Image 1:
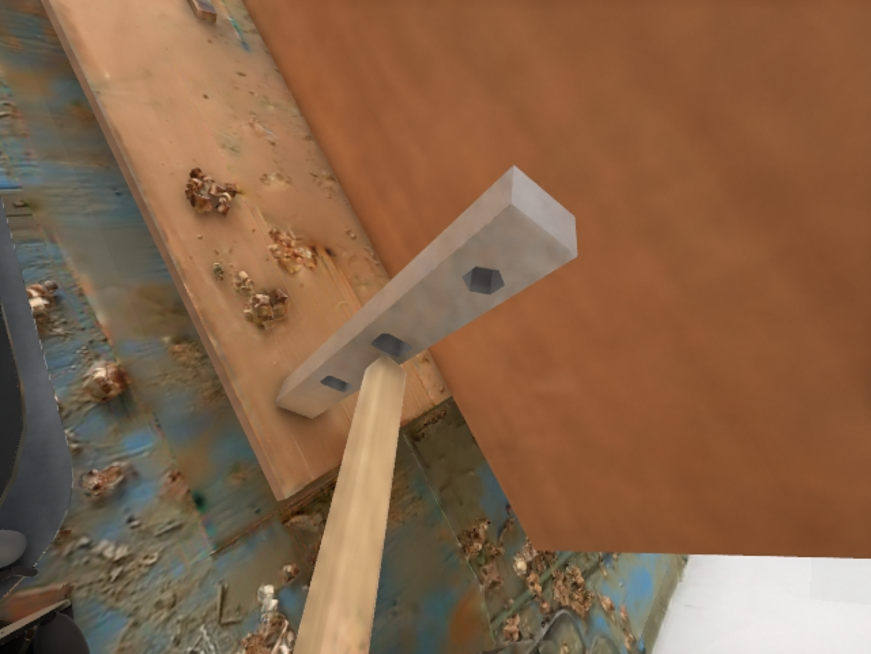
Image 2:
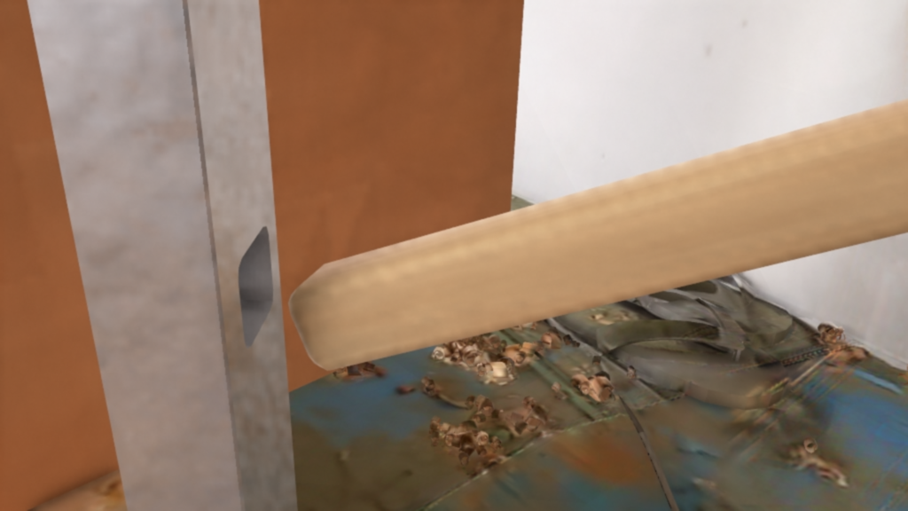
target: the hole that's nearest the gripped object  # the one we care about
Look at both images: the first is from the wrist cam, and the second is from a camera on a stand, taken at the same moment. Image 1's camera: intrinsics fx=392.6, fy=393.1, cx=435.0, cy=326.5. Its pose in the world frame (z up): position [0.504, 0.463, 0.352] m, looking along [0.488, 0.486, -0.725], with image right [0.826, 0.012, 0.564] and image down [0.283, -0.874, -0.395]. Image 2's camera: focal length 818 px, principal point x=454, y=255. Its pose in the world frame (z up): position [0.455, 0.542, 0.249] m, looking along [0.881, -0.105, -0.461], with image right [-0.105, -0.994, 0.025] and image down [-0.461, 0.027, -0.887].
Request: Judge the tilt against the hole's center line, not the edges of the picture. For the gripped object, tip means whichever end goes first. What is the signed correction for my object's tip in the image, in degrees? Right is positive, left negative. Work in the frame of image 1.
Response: 2.2°

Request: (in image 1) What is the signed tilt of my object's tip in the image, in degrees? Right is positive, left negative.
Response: -2.2°

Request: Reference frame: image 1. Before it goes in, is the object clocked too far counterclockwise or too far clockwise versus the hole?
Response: clockwise

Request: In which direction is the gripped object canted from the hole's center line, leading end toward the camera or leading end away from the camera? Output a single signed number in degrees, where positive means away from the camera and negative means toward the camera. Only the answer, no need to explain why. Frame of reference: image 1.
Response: 24.4

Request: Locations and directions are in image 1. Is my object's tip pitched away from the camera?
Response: Yes.

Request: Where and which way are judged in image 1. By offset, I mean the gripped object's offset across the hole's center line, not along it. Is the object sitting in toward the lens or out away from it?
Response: out

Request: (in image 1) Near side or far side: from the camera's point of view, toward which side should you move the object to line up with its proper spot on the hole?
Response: Near side

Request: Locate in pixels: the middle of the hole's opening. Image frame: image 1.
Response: x=391, y=345

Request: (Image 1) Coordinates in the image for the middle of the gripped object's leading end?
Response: x=386, y=369

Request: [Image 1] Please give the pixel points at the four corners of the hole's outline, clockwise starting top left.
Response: x=368, y=343, x=384, y=331, x=414, y=347, x=397, y=358

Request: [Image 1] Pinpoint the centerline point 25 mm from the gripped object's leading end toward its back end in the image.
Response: x=380, y=398

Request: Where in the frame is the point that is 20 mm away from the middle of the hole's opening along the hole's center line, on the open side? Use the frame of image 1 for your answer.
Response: x=383, y=376

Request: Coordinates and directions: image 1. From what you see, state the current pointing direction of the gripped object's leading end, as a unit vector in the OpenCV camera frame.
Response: [0.01, -0.53, 0.85]

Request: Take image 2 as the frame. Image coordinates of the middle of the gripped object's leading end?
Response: x=315, y=318

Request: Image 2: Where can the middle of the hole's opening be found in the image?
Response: x=257, y=285

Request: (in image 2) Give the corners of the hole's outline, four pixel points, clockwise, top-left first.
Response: x=267, y=220, x=274, y=302, x=245, y=355, x=236, y=265

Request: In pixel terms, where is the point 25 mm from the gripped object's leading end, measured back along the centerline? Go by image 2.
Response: x=425, y=290

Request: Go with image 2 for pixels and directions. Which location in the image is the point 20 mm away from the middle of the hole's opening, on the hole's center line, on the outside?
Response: x=359, y=291

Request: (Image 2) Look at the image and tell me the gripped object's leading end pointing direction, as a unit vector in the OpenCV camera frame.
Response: [-0.91, 0.25, 0.33]

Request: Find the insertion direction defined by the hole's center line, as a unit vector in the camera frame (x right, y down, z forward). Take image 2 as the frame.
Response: [-1.00, -0.05, 0.05]

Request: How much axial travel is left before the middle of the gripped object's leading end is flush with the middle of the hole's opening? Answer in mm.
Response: 10.0 mm

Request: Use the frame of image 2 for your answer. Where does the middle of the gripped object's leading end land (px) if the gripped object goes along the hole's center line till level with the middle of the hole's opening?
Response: x=267, y=316

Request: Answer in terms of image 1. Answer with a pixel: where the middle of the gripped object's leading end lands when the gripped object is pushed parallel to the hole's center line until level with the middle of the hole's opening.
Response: x=390, y=354
